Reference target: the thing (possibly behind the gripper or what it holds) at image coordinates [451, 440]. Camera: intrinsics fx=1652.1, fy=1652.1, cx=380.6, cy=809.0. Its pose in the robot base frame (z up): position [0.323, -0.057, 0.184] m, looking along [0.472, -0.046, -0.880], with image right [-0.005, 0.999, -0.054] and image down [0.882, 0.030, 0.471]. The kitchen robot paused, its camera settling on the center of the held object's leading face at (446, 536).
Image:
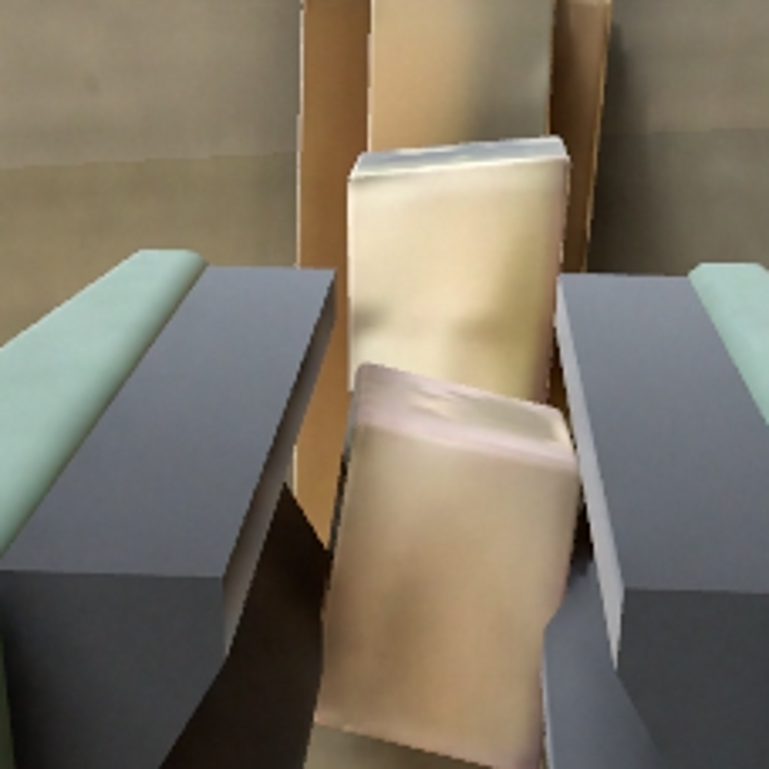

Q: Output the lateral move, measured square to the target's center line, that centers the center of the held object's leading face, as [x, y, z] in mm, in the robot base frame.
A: [5.5, -0.2, 0.0]
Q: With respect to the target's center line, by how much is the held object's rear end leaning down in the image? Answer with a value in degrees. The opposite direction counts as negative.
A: 0
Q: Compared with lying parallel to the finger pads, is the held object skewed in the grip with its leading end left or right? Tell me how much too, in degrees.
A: 0 degrees
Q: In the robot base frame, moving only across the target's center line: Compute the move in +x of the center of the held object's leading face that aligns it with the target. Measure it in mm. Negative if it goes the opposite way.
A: 5.5
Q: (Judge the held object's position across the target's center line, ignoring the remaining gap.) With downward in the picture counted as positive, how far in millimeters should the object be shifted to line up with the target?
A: +5.5 mm
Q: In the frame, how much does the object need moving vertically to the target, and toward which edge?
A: 5.5 mm, toward the bottom edge
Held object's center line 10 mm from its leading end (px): (443, 592)
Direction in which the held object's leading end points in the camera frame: [0.05, -0.47, 0.88]
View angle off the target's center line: 16 degrees
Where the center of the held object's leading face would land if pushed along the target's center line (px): (455, 377)
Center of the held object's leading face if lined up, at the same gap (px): (441, 616)
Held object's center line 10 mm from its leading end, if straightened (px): (442, 591)
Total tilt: 0 degrees
